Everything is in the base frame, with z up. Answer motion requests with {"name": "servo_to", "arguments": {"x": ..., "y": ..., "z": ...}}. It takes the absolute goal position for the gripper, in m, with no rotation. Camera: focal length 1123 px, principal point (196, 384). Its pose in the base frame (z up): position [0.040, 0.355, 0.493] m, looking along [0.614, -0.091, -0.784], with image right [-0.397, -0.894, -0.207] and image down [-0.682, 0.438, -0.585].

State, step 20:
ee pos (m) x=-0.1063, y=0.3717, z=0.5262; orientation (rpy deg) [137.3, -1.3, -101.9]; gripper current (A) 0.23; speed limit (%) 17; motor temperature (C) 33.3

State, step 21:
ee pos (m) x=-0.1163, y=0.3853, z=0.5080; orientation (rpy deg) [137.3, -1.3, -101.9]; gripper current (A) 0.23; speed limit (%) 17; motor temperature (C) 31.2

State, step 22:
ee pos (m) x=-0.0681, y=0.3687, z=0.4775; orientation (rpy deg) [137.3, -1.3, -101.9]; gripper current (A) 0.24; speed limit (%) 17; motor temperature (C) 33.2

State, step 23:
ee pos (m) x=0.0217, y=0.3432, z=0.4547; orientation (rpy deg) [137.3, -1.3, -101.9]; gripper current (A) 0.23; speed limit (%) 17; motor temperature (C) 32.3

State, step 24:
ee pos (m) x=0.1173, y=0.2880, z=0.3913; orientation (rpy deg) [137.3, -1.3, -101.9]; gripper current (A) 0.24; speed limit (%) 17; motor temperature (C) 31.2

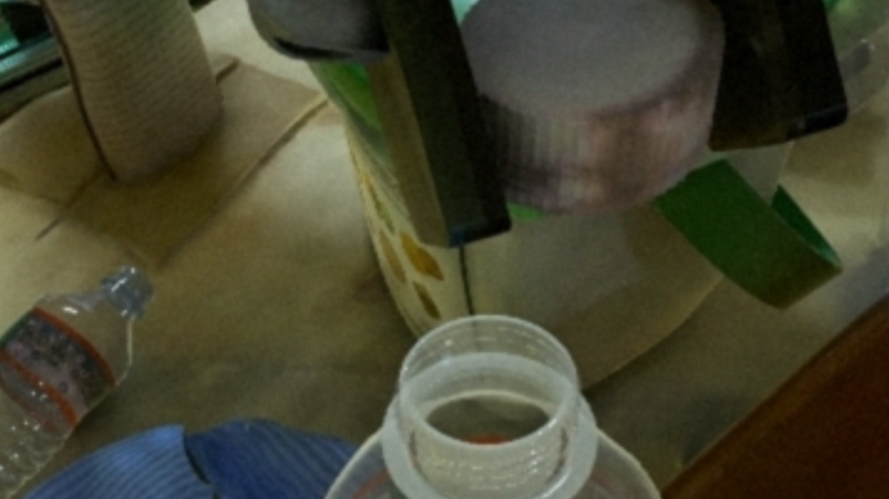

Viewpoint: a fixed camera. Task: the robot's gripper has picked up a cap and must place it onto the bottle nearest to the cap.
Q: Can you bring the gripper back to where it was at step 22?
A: {"name": "servo_to", "arguments": {"x": -0.0681, "y": 0.3687, "z": 0.4775}}

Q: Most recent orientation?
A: [137.3, -1.3, -101.9]

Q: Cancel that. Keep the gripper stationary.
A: {"name": "servo_to", "arguments": {"x": 0.1173, "y": 0.2880, "z": 0.3913}}
